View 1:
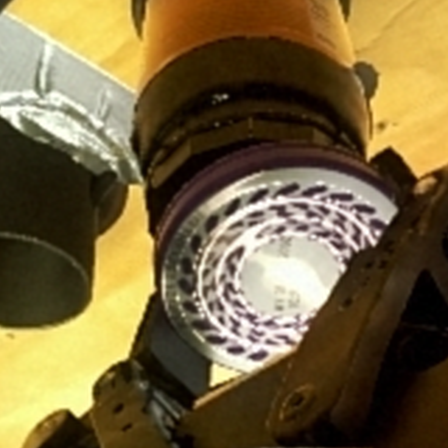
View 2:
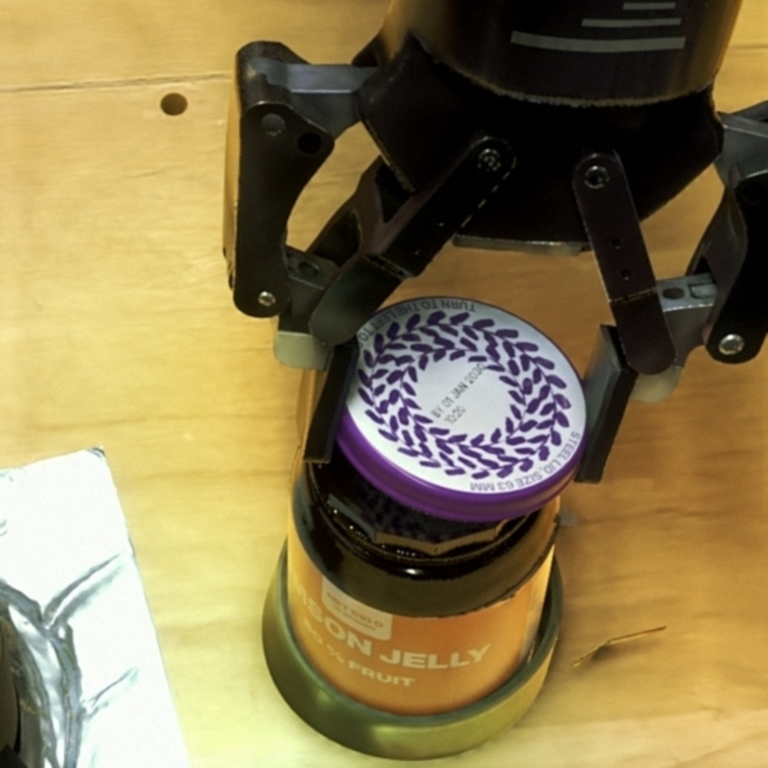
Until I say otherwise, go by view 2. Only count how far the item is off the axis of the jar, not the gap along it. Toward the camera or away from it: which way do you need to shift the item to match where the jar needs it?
Away

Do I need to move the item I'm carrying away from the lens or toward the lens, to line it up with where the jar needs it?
I need to move it away from the lens.

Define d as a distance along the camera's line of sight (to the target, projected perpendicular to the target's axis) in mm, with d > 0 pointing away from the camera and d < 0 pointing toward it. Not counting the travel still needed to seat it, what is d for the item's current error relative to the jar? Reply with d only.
-1

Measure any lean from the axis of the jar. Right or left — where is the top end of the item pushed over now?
It is pushed over to the right.

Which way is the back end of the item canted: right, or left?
It's canted right.

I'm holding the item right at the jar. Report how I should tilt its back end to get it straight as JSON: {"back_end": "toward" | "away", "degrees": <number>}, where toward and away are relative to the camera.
{"back_end": "toward", "degrees": 13.9}

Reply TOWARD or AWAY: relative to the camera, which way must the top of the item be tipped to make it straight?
TOWARD

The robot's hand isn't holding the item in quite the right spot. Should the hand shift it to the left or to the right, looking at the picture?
It should shift it to the left.

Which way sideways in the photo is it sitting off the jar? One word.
right

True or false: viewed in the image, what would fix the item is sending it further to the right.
False
